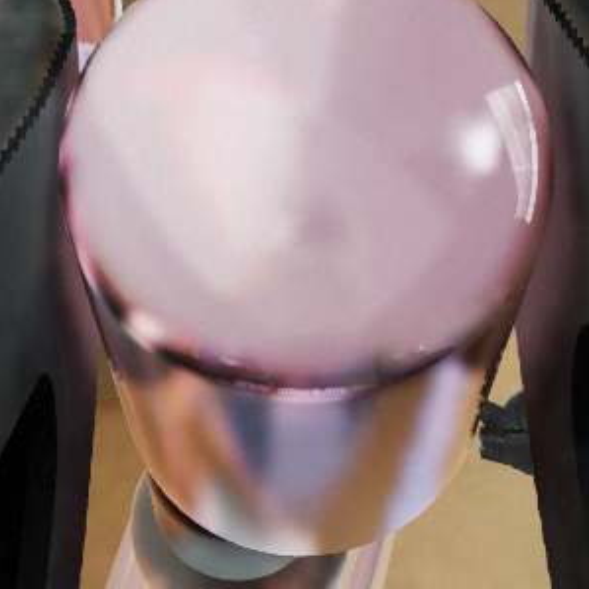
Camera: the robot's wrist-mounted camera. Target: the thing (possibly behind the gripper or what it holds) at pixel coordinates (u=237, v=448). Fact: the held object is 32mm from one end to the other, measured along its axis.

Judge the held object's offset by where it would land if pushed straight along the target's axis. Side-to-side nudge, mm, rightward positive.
-4 mm
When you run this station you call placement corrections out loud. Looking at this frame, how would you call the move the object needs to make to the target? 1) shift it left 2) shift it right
1
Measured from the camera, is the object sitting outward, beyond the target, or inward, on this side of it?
Inward
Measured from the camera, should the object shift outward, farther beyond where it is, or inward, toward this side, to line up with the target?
Outward
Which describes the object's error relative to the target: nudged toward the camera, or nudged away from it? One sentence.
It's nudged toward the camera.
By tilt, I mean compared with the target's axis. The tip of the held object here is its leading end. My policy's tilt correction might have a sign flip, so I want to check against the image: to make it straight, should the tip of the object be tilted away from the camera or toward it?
The tip should be tilted toward the camera.
